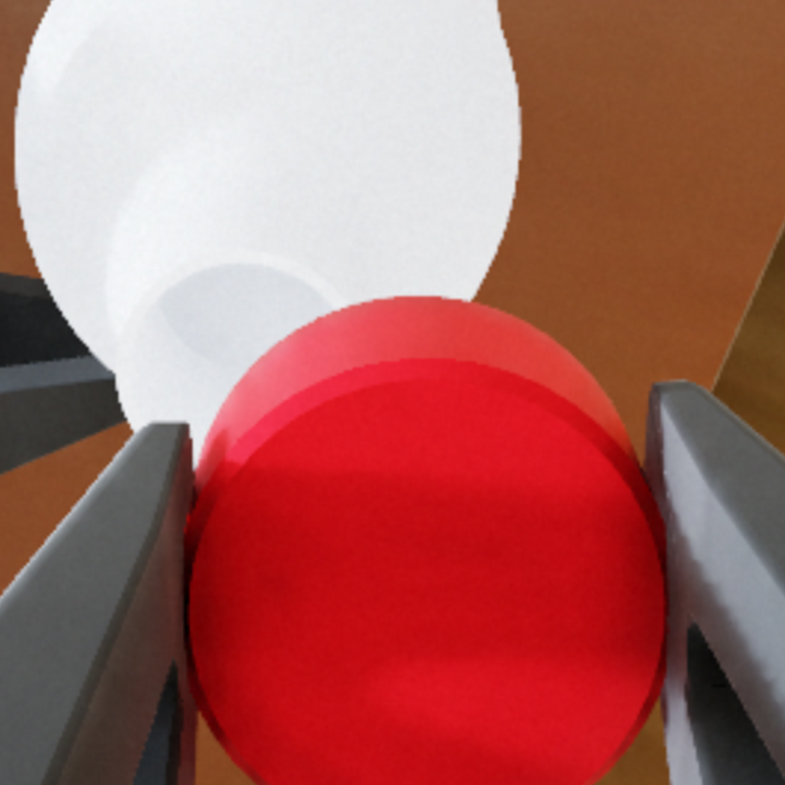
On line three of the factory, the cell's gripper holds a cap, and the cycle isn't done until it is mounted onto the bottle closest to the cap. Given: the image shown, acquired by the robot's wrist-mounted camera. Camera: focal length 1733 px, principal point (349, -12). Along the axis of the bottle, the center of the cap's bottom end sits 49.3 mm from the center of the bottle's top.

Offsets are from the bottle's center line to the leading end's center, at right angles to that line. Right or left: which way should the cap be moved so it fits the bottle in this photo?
left

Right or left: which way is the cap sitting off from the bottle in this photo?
right

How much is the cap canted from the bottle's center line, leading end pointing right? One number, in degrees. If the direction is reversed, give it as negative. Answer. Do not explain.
1

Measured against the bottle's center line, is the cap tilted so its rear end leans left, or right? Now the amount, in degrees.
1° left

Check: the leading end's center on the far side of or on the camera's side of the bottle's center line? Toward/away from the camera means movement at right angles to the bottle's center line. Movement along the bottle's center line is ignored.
Camera's side

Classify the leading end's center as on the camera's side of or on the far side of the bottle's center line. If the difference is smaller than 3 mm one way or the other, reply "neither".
Camera's side

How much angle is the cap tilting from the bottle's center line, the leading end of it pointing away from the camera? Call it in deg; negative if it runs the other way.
5

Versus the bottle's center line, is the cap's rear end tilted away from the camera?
No

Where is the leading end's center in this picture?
(416, 515)

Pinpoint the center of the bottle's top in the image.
(241, 371)

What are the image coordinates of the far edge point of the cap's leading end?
(412, 733)

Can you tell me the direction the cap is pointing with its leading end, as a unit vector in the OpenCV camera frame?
[0.00, -0.07, 1.00]

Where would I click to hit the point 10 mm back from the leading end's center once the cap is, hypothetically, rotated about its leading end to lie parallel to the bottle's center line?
(424, 588)

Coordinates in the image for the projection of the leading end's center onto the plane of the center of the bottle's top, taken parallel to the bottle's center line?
(389, 281)
